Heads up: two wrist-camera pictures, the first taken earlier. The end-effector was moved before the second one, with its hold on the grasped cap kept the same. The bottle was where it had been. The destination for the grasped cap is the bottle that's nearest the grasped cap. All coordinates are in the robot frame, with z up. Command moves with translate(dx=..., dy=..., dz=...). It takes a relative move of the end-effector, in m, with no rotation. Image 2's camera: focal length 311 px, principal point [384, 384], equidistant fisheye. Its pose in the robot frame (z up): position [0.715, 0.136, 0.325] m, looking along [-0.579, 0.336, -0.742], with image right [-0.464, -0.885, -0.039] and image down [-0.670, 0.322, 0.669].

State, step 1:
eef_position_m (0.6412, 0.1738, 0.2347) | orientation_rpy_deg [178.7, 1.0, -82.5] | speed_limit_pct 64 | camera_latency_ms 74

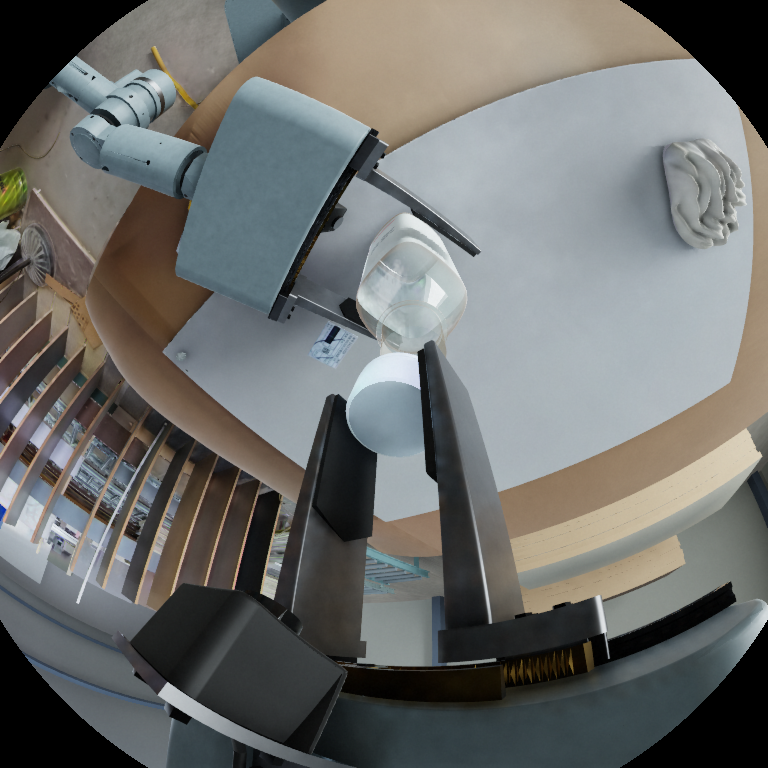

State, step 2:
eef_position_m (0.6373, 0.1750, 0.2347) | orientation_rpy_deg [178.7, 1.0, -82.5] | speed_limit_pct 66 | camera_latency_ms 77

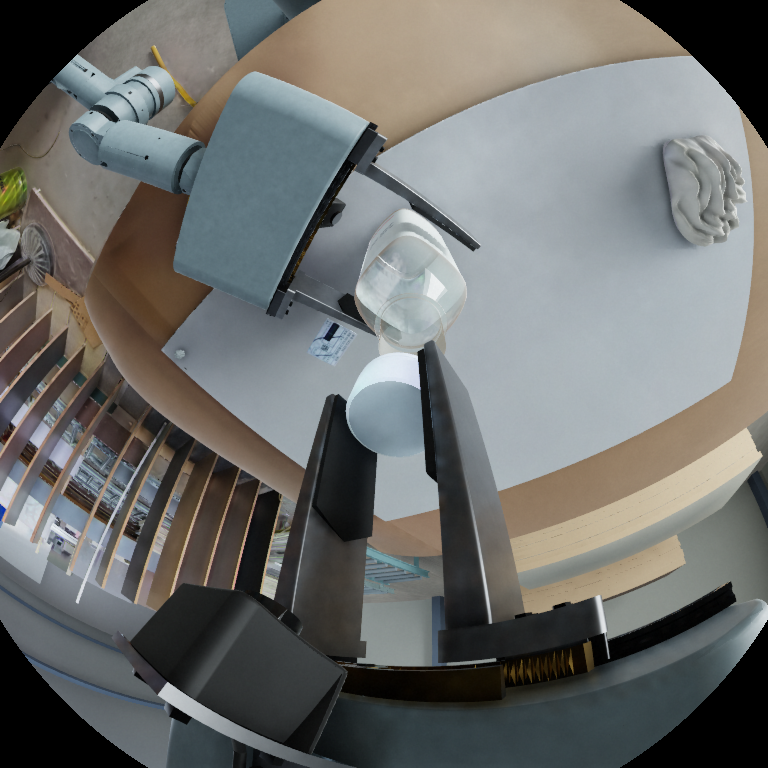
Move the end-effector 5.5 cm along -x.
translate(dx=-0.0550, dy=0.0000, dz=0.0000)
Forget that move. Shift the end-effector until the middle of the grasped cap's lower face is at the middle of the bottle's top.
translate(dx=0.0000, dy=-0.0064, dz=-0.0289)
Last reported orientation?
[178.7, 1.0, -82.5]
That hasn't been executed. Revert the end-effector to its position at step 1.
translate(dx=0.0039, dy=-0.0012, dz=0.0000)
